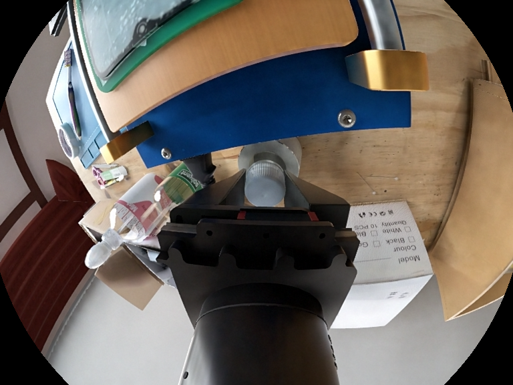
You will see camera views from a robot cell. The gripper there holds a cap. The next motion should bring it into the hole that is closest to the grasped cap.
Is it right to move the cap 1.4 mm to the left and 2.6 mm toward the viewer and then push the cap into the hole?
No. Tilt the cap's tail end 12 degrees to the left and 5 degrees away from the viewer, pivoting on its leading end. Then make that move, and push it straight in.
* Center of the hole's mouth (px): (267, 168)
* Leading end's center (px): (265, 176)
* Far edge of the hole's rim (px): (261, 182)
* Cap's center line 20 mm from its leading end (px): (265, 190)
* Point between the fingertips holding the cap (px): (265, 185)
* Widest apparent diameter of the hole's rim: 38 px
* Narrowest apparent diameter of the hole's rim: 32 px
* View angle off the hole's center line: 33 degrees
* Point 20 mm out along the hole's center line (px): (261, 181)
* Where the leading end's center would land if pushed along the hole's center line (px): (267, 171)
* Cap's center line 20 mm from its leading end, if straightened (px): (259, 190)
